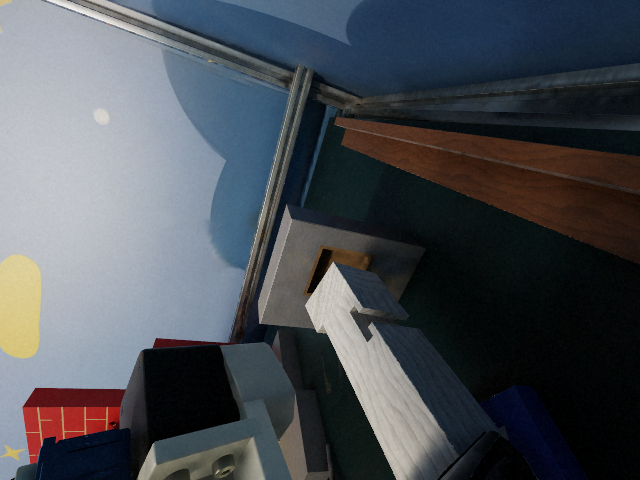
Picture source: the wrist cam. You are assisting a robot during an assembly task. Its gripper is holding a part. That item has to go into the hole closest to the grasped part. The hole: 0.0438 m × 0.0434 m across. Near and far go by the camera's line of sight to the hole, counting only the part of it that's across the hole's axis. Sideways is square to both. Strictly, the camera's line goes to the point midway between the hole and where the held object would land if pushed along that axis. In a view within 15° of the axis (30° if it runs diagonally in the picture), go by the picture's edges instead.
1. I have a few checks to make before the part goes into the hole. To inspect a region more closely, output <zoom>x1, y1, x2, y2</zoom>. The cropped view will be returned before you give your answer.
<zoom>220, 190, 510, 480</zoom>
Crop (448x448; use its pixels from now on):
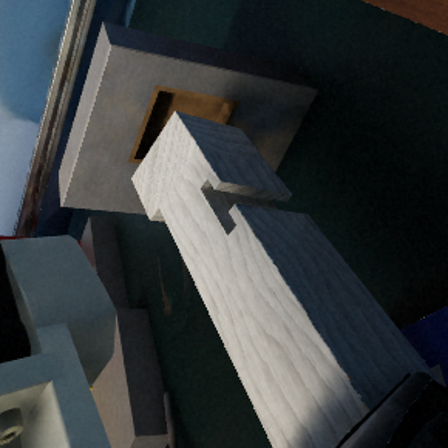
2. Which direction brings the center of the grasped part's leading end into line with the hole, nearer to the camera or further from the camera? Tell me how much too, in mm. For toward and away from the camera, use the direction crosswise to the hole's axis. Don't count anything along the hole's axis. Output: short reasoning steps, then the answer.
Leading end at (186,153), hole at (184,131)
Gap along the axis ≈ 25.1 mm
Pushed straight in, it lands at (173,124)
Its miss has a component of 11.0 px nearer to the camera
Scale that way ≈ 1.49 px/mm
Offset = 11.0 / 1.49 = 7.4 mm
Answer: 7.4 mm further
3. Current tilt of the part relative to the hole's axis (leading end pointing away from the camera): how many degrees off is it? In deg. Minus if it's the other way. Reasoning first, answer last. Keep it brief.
Leading end at (186,153)
50 mm back along its center line: (237,235)
If it were straight, that would be at (221,230)
The difference has a component of 13.1 px further from the camera
At about 1.68 px/mm, that's 13.1 / 1.68 = 7.8 mm
Its rear end leans asin(7.8 / 50) = 9° that way, so its leading end points nearer to the camera
Answer: -9
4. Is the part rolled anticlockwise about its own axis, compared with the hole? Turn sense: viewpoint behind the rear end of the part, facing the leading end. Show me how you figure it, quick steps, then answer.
Across its leading end, its midline runs from (165,184) to (209,119)
Matched to the hole, that would run from (172,184) to (202,118)
So it's rolled about 11° clockwise
Answer: No
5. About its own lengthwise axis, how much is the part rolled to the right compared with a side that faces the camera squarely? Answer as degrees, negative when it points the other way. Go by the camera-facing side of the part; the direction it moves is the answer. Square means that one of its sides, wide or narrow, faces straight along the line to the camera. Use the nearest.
-34
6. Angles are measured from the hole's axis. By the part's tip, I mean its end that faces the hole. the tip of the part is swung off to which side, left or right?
left
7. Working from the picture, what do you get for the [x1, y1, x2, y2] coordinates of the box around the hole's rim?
[134, 90, 234, 168]
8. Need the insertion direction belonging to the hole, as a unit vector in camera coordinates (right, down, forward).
[-0.21, -0.46, 0.86]
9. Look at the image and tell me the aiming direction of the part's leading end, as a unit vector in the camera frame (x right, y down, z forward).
[-0.35, -0.54, 0.77]
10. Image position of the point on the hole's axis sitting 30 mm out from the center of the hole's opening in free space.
(200,166)
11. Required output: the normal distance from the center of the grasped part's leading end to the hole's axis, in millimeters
8.1
